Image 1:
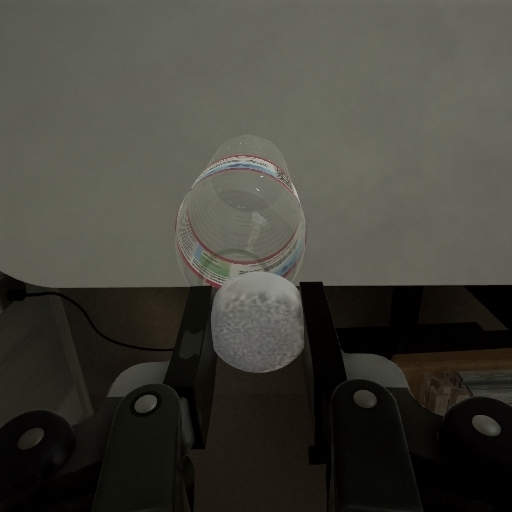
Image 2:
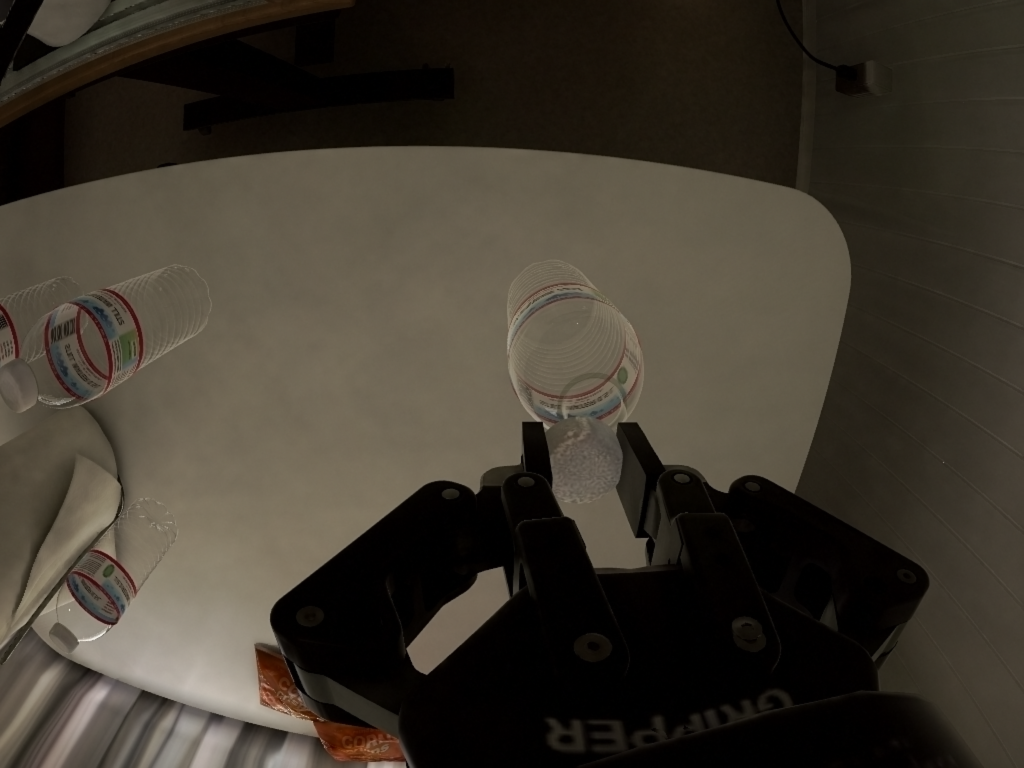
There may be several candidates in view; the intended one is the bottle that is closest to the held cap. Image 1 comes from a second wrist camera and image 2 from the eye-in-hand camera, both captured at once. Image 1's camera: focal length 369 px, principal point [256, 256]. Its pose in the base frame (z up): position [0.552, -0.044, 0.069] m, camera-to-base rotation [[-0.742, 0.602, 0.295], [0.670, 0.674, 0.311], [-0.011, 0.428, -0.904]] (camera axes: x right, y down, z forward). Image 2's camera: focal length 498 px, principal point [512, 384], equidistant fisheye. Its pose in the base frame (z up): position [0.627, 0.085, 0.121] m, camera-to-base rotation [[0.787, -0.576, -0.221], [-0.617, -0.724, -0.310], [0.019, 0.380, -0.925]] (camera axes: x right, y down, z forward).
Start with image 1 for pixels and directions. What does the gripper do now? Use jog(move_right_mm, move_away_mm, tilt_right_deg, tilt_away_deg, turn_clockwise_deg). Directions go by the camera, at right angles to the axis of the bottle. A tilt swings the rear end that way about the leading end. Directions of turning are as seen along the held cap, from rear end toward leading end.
jog(-8.6, 5.7, 0, 1, 0)
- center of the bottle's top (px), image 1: [232, 297]
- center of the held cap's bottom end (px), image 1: [258, 312]
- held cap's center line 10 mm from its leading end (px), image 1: [258, 332]
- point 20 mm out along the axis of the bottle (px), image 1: [228, 332]
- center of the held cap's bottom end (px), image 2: [577, 452]
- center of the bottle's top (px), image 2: [597, 418]
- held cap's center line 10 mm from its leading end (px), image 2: [582, 468]
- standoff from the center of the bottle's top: 1.7 cm
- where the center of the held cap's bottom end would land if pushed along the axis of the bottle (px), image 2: [571, 429]
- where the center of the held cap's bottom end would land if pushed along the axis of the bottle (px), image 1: [258, 284]
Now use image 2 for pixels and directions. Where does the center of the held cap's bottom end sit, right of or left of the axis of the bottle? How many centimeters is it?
1.0 cm left
